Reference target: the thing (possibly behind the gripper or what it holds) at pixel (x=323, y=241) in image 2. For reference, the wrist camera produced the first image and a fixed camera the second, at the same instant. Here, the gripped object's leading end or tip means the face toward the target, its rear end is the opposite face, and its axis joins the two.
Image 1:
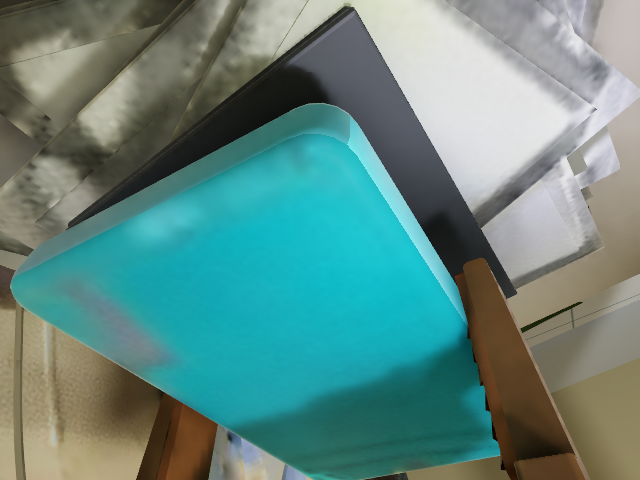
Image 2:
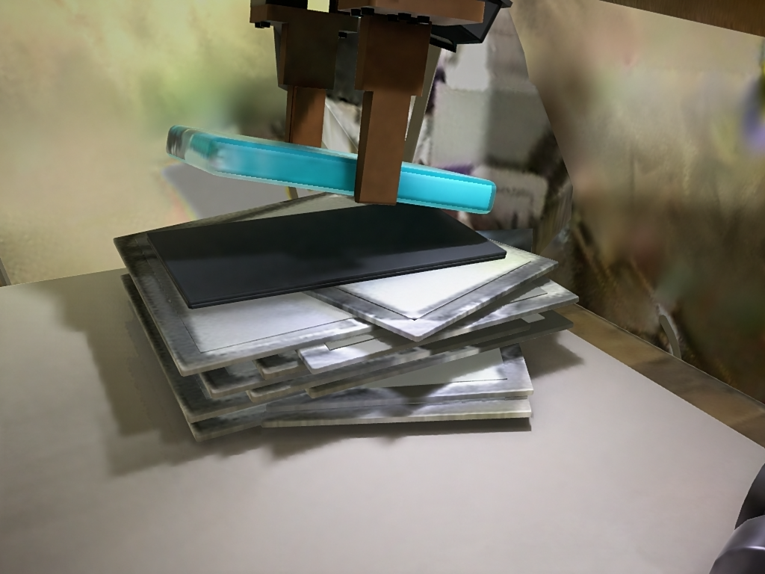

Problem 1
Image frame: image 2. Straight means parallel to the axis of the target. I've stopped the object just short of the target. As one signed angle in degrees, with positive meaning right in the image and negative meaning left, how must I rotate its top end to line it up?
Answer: -10°
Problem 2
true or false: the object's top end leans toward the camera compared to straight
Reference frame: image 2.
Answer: false
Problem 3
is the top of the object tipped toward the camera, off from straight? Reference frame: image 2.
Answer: no
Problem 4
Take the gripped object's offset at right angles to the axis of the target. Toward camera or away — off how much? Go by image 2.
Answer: 11.2 mm away from the camera.
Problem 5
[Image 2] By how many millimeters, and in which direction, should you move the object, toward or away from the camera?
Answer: 11.2 mm toward the camera
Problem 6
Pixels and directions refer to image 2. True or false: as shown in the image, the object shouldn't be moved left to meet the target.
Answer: False
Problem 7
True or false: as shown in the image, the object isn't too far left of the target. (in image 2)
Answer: True
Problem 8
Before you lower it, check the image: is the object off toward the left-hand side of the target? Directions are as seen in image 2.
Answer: No
